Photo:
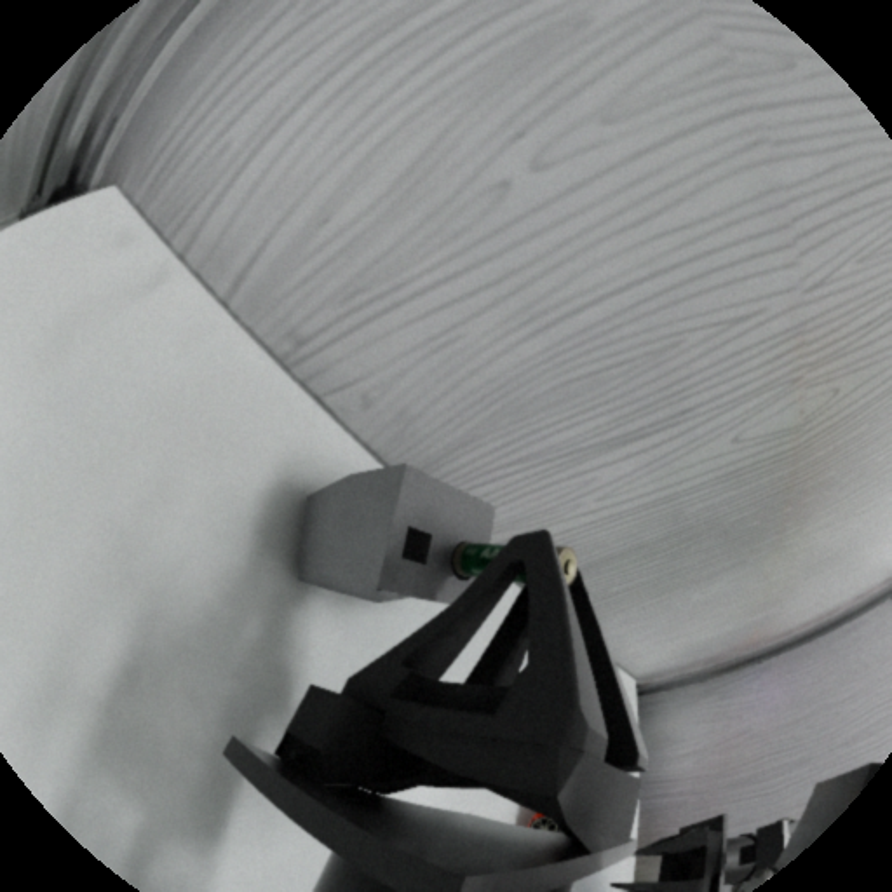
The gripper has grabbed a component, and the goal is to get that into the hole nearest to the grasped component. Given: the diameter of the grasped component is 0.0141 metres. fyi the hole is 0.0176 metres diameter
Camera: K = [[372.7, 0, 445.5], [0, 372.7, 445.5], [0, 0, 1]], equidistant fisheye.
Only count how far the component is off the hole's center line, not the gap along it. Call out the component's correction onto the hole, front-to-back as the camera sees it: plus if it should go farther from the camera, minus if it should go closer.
+6 mm
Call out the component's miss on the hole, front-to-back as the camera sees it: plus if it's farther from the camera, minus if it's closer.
-6 mm
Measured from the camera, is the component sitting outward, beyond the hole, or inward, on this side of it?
Inward
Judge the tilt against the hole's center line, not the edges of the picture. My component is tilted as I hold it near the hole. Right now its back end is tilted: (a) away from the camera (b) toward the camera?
b
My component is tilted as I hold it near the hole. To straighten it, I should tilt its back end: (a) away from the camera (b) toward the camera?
a
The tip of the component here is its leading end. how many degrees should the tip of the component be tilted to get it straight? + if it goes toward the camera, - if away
+2°
